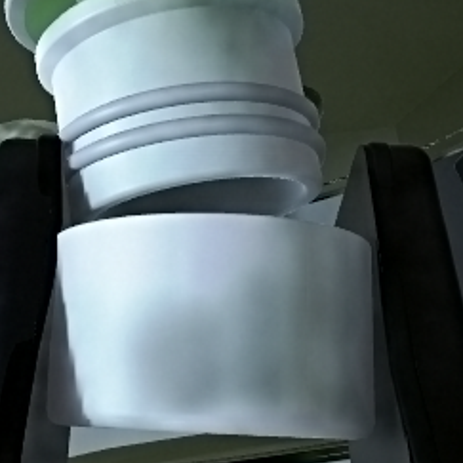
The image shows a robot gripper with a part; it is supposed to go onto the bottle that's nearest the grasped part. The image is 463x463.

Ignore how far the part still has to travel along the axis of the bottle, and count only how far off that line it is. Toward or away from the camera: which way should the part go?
Away from the camera
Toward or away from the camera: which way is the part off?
Toward the camera
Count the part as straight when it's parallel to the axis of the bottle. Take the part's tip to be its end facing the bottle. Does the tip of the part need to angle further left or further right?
Further left
